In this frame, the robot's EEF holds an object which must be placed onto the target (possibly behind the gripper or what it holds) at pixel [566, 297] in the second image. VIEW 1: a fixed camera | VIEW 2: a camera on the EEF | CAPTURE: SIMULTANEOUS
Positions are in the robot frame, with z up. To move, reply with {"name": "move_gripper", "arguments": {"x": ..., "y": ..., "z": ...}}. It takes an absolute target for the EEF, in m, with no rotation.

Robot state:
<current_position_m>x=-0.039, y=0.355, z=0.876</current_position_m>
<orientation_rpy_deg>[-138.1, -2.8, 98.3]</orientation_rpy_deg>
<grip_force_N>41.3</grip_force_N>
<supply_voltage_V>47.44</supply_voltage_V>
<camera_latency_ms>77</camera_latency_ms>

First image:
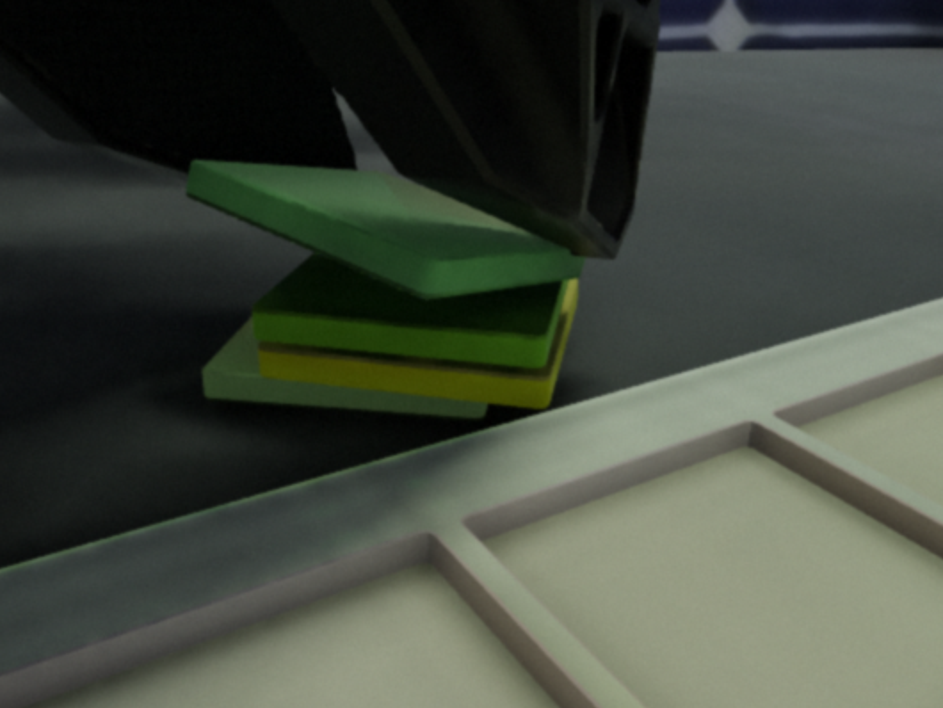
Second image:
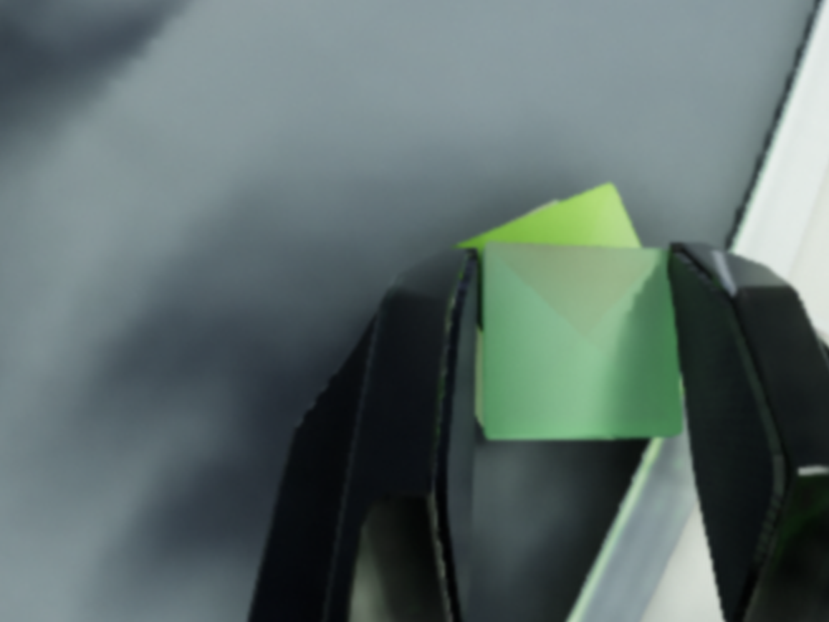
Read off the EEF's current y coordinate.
0.355
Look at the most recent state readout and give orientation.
[-138.1, -2.8, 98.3]
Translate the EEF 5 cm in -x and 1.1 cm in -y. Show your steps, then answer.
Now at x=-0.039, y=0.355, z=0.876
Move by x=-0.050, y=-0.011, z=0.000
x: -0.039 - 0.050 = -0.089
y: 0.355 - 0.011 = 0.344
z: 0.876 + 0.000 = 0.876
=> {"name": "move_gripper", "arguments": {"x": -0.089, "y": 0.344, "z": 0.876}}
